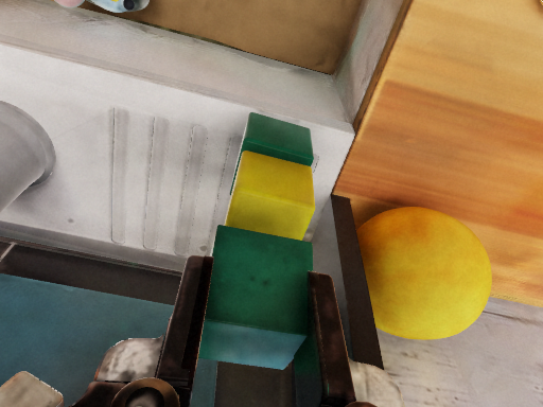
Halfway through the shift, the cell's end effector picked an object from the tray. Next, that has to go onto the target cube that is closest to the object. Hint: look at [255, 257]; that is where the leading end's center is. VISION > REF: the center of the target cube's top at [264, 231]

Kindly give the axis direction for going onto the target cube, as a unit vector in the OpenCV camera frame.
[0.03, -0.59, 0.80]

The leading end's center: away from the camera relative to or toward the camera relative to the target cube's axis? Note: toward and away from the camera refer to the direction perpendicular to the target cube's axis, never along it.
Toward

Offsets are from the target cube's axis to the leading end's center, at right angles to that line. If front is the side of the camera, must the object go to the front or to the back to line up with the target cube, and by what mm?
To the back, 2.3 mm.

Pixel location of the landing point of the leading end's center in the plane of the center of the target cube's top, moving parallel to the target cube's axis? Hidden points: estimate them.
[258, 226]

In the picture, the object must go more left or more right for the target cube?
More right

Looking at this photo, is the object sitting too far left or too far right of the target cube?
It's sitting too far left.

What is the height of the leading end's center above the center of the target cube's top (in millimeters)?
16.1 mm

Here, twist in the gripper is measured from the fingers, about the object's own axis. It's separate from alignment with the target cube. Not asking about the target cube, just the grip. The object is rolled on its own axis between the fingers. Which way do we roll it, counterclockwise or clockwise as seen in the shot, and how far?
Counterclockwise, 4°

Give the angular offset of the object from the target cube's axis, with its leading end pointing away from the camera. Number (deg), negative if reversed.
-13

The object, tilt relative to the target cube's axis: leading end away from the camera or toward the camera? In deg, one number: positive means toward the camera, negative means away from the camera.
13

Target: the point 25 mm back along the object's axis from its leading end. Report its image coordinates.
[249, 333]

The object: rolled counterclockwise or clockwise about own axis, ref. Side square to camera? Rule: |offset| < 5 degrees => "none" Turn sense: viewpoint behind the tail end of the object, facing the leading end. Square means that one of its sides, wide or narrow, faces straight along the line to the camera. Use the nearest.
Clockwise

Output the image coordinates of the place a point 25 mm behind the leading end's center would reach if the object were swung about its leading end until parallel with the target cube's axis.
[249, 322]

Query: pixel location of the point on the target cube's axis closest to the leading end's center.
[262, 263]
